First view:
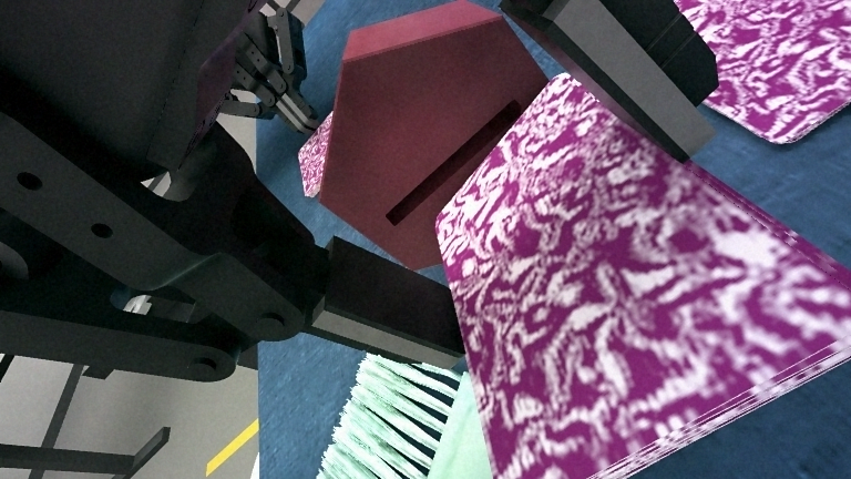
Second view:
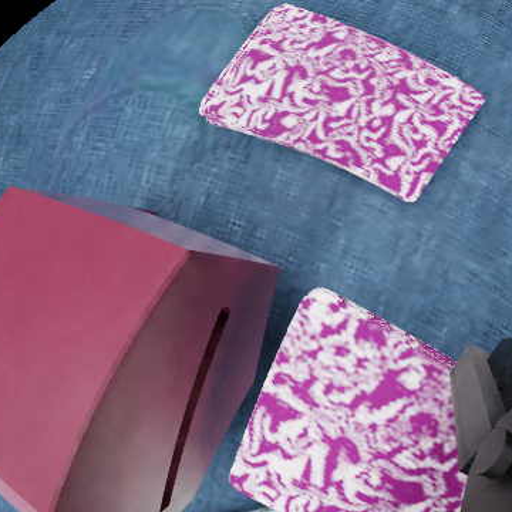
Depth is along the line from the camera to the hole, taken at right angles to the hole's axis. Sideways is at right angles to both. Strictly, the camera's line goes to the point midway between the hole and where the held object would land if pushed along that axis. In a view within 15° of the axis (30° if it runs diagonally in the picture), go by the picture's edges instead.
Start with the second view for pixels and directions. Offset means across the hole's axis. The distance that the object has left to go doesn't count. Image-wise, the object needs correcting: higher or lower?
Lower
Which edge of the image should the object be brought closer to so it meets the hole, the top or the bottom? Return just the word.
bottom
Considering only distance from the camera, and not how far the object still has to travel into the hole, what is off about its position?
It is too close to the camera
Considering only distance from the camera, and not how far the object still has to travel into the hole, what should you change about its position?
Move it farther from the camera
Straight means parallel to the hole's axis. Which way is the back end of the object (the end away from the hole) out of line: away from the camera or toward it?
Away from the camera
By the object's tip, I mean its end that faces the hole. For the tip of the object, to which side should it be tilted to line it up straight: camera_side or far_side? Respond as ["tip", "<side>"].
["tip", "far_side"]
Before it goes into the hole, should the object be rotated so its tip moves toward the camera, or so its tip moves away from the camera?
It should be rotated so its tip moves away from the camera.
